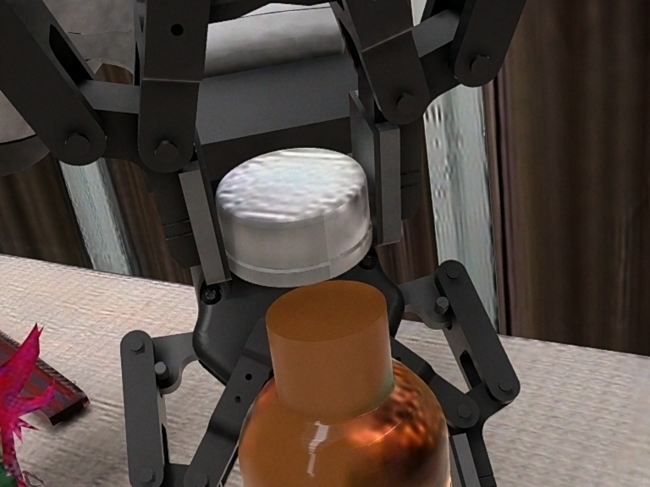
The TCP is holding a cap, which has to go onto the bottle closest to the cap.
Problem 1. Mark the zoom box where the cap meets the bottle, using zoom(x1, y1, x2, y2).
zoom(150, 130, 410, 390)
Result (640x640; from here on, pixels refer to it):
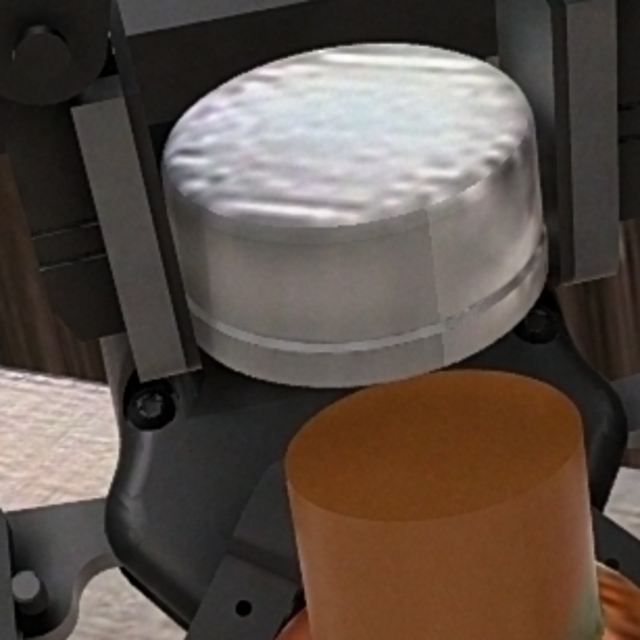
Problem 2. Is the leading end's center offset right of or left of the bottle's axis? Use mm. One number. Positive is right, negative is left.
-4.5
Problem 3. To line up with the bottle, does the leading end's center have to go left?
No
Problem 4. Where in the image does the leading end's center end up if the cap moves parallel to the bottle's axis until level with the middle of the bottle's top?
[391, 434]
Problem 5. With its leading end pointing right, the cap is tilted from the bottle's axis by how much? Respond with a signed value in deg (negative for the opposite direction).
-1
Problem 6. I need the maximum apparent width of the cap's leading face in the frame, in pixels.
370 px
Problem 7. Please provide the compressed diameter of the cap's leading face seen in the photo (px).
202 px
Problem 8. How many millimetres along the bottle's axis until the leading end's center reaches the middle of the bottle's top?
20.0 mm
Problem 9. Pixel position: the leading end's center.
[364, 277]
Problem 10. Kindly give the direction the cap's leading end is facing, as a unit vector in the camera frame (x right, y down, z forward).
[0.11, 0.83, 0.55]
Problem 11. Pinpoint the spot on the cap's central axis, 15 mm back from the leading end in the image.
[346, 160]
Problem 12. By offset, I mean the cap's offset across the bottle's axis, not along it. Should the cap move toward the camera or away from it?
toward
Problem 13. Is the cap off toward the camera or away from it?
away
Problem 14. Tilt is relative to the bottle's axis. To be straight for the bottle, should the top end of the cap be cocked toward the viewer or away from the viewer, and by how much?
Away from the viewer, 9°
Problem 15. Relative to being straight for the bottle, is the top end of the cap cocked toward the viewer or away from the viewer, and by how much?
Toward the viewer, 9°
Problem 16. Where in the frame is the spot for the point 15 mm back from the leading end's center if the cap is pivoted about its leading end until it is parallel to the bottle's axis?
[342, 151]
